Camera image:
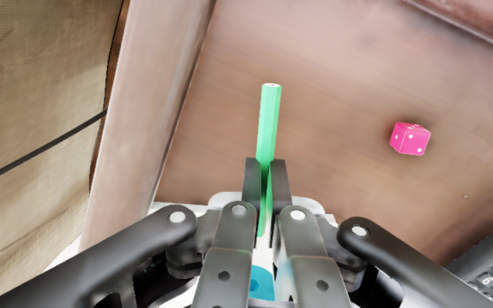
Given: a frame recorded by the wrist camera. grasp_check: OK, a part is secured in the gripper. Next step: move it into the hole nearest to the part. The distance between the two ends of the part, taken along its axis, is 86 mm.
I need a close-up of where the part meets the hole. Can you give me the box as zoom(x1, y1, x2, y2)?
zoom(200, 208, 300, 308)
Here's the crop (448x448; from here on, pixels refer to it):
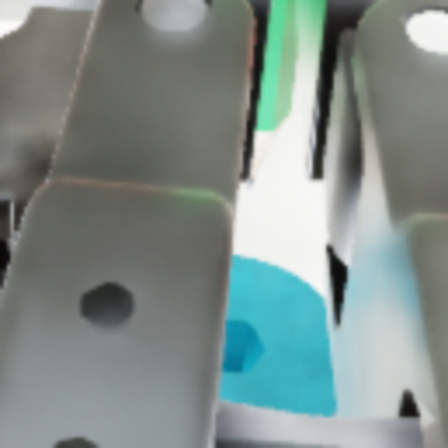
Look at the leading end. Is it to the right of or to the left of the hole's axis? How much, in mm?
Right, 0.1 mm
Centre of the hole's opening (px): [229, 345]
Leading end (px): [247, 189]
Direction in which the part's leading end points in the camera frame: [-0.07, 0.91, 0.40]
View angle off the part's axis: 48.9 degrees
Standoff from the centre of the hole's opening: 23.2 mm
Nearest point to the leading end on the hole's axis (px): [245, 199]
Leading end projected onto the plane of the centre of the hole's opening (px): [231, 334]
